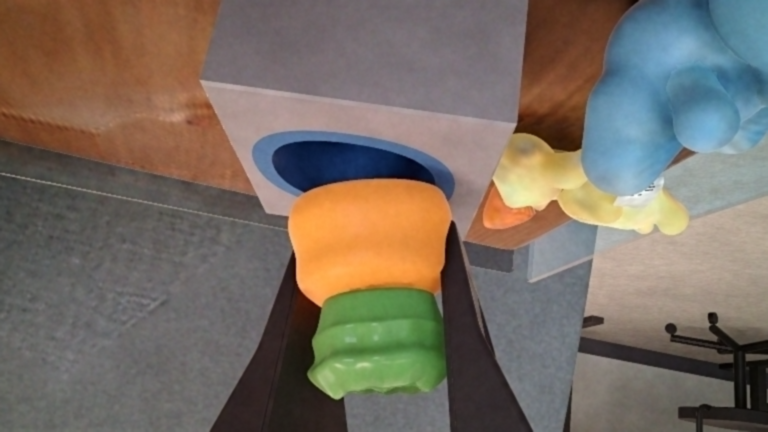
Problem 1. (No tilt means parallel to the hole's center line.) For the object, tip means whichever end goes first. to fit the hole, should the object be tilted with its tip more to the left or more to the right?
right
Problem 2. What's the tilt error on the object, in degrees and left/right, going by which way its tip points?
12° left
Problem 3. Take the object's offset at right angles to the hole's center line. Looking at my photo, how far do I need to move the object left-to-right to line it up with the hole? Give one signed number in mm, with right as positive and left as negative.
-5 mm
